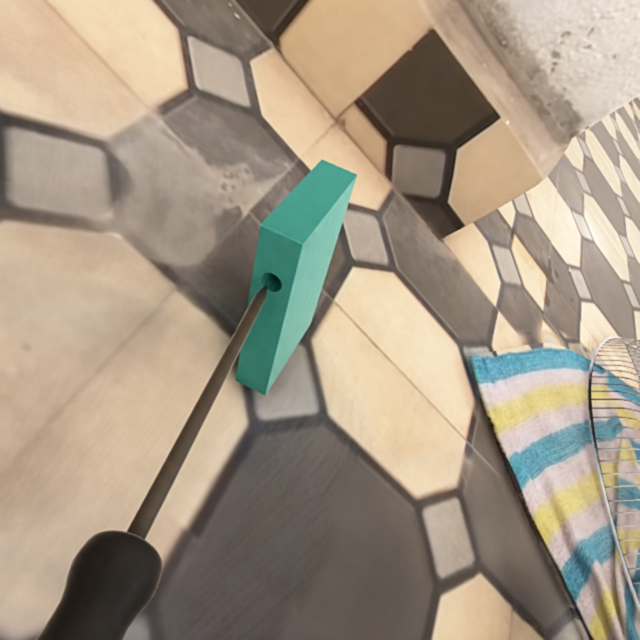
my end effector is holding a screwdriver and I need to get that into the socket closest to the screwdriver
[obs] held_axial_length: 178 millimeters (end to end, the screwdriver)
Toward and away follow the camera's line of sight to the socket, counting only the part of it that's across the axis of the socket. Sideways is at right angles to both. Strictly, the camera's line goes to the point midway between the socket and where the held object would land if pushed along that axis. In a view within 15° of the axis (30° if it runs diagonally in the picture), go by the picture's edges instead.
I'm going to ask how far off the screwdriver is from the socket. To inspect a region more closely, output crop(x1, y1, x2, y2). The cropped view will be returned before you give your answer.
crop(220, 250, 320, 350)
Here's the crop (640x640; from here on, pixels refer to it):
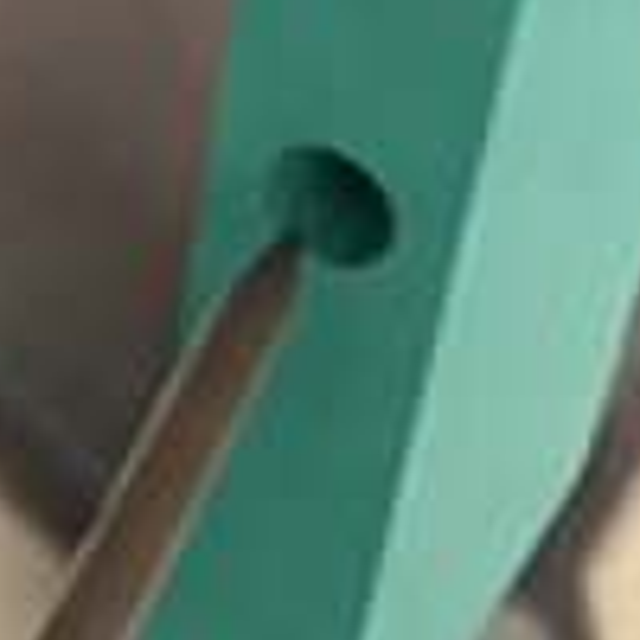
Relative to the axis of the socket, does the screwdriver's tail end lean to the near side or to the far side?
Near side
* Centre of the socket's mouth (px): (327,207)
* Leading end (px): (294,233)
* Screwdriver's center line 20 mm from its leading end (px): (196,423)
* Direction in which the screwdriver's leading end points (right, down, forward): [0.18, -0.58, 0.80]
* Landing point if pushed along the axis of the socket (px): (321,198)
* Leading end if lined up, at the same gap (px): (300,241)
